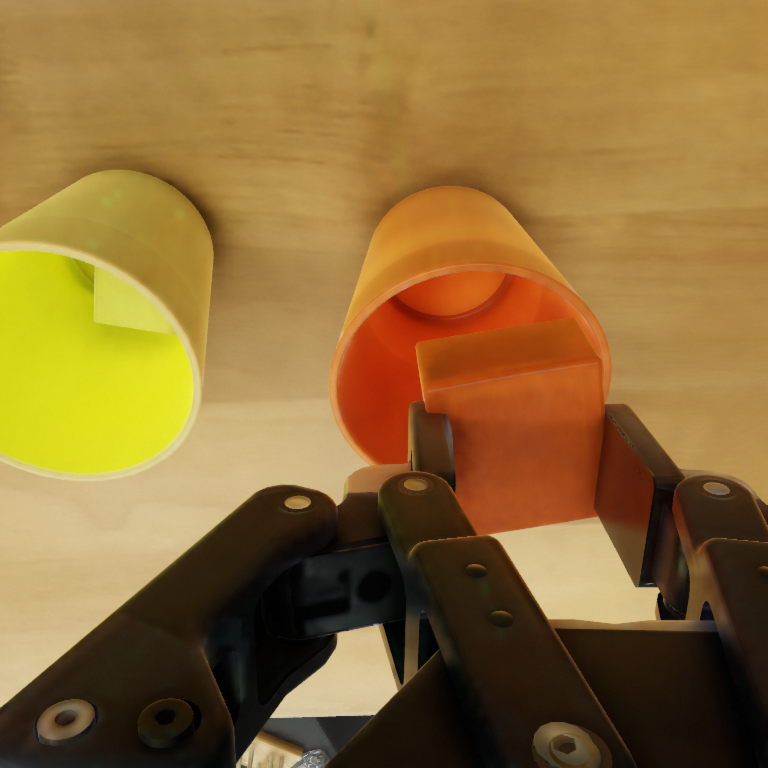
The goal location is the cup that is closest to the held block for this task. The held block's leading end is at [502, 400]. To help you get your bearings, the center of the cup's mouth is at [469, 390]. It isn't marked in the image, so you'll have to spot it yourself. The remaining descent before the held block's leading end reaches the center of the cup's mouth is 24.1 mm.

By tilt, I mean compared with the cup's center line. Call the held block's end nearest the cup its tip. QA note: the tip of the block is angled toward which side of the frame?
Left

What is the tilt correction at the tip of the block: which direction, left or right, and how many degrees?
Right, 2.3°

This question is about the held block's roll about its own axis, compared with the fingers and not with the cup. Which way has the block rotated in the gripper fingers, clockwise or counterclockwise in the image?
Counterclockwise

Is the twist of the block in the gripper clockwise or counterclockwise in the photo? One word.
counterclockwise

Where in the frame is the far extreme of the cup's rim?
[490, 486]

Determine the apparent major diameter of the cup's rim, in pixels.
266 px

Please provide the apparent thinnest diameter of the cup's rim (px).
214 px

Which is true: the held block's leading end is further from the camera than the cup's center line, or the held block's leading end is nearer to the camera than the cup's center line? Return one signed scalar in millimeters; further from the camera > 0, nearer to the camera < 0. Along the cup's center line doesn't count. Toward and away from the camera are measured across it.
-12.6

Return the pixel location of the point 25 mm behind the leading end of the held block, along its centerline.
[519, 447]

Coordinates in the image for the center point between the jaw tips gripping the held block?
[513, 440]

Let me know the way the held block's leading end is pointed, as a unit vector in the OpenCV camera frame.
[0.00, -0.38, 0.93]

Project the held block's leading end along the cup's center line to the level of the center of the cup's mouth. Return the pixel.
[490, 346]

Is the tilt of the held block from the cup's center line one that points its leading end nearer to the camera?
no

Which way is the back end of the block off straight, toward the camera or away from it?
Toward the camera, by 12.2°.

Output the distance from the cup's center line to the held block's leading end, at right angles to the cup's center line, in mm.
14.8 mm
